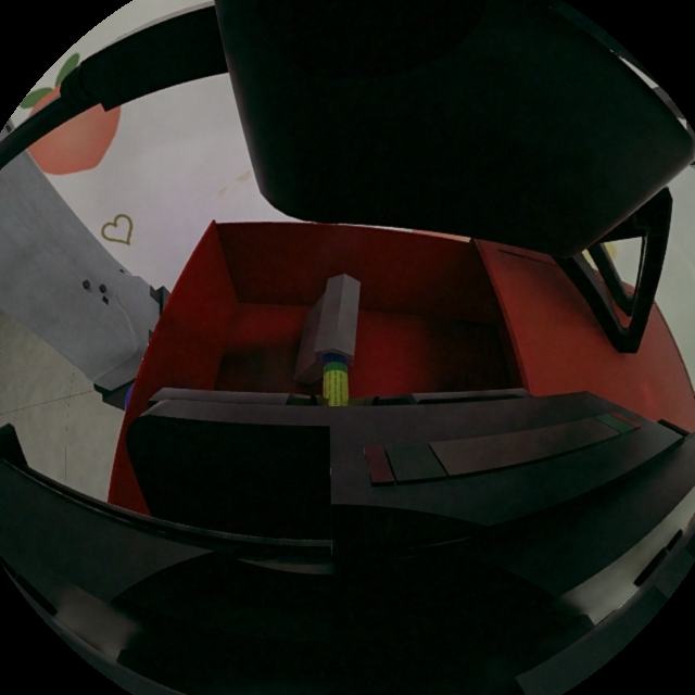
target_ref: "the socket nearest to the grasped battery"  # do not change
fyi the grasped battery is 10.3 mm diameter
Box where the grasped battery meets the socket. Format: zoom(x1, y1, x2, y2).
zoom(290, 320, 400, 430)
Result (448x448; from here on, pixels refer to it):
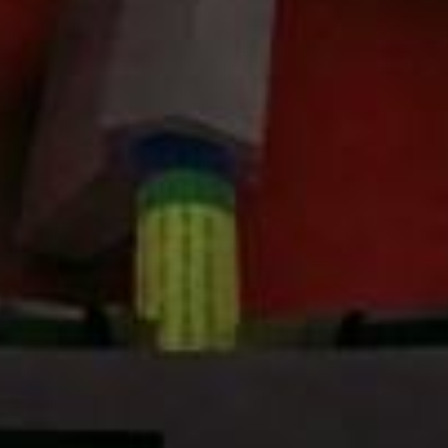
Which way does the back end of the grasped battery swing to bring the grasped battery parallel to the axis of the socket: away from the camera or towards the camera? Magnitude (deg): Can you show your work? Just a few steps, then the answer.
If it were straight, the grasped battery would be seen about 63° from end-on
It's seen about 59° from end-on
Its back end leans 63 - 59 = 4° towards the camera, so its leading end points away from the camera
Answer: 4 degrees away
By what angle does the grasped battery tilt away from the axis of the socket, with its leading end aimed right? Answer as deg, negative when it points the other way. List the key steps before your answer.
Leading end at [186, 184]
10 mm back along its center line: [186, 268]
If it were straight, that would be at [175, 270]
The difference has a component of 10.9 px right
At about 9.72 px/mm, that's 10.9 / 9.72 = 1.1 mm
Its back end leans asin(1.1 / 10) = 6° that way, so its leading end points left
Answer: -6
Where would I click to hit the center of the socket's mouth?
[181, 159]
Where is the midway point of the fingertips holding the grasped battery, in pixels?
[188, 380]
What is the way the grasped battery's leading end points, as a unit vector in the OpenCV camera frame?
[-0.03, -0.82, 0.57]
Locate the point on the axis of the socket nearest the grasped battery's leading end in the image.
[178, 176]
